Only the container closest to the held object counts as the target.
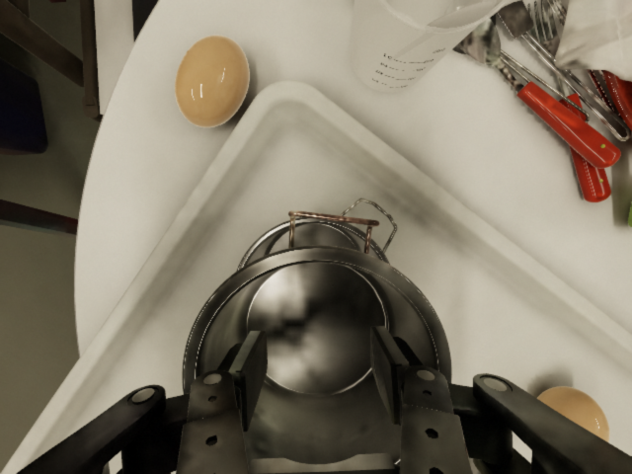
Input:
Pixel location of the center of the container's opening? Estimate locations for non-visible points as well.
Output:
(315, 300)
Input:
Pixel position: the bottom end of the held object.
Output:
(316, 328)
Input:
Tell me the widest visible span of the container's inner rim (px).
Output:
154 px
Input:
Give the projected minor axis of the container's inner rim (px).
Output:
149 px
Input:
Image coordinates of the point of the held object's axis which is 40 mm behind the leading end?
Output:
(317, 372)
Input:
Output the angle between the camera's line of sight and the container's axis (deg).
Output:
19°
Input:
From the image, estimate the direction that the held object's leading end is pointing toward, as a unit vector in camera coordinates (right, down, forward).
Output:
[-0.01, -0.08, 1.00]
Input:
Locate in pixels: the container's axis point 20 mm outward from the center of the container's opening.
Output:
(315, 313)
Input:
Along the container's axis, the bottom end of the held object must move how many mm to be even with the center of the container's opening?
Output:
9 mm
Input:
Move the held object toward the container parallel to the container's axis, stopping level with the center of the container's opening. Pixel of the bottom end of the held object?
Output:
(315, 321)
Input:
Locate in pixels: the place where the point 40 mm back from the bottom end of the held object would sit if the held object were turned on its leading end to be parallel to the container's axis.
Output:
(318, 373)
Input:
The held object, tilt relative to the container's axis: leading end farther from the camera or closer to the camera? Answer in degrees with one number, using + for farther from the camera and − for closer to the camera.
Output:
1
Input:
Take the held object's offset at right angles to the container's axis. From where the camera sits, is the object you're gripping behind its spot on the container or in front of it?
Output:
Behind
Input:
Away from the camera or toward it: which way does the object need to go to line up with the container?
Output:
toward
